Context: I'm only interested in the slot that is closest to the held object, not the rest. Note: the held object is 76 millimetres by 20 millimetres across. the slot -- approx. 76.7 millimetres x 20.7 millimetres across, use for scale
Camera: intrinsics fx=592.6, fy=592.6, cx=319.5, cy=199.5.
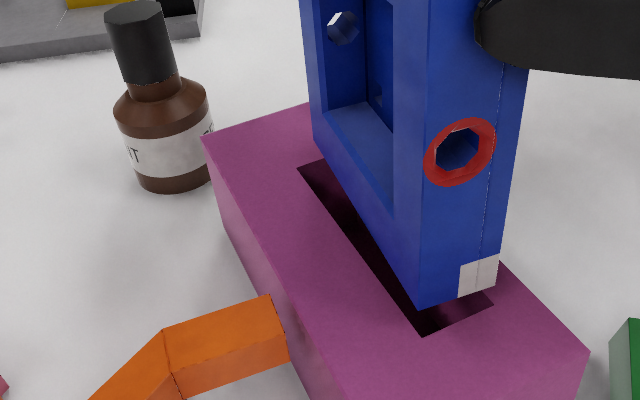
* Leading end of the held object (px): [389, 201]
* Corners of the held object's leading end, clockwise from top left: [313, 140], [370, 125], [495, 286], [417, 312]
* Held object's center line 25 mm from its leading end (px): [389, 125]
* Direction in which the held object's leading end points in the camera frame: [0.08, 0.76, 0.64]
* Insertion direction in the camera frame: [0.09, 0.76, 0.64]
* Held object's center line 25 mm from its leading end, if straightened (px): [388, 125]
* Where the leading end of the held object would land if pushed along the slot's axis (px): [390, 222]
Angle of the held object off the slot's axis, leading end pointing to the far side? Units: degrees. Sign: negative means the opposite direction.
0
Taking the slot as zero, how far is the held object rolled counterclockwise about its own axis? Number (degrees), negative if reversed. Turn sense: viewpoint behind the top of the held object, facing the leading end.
-6
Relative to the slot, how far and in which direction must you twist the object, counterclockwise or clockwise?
Twist it 6° counterclockwise.
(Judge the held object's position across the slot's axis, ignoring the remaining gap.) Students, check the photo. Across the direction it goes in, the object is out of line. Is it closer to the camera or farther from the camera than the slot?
Farther
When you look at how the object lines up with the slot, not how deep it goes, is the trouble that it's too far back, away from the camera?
Yes
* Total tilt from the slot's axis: 1 degree
